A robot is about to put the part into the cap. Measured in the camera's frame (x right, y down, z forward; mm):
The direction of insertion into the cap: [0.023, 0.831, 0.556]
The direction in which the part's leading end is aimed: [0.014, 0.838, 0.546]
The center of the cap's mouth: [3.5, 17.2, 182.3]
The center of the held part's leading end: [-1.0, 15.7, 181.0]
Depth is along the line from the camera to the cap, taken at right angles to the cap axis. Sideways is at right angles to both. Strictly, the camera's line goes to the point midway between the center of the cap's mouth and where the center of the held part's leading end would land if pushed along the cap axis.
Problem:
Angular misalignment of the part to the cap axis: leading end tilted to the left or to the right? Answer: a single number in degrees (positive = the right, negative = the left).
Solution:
-1

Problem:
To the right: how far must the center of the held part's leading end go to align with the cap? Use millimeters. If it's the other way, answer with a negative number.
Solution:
4.5

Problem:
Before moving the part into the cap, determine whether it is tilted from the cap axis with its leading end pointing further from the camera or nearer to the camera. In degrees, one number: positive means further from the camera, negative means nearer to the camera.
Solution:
-1
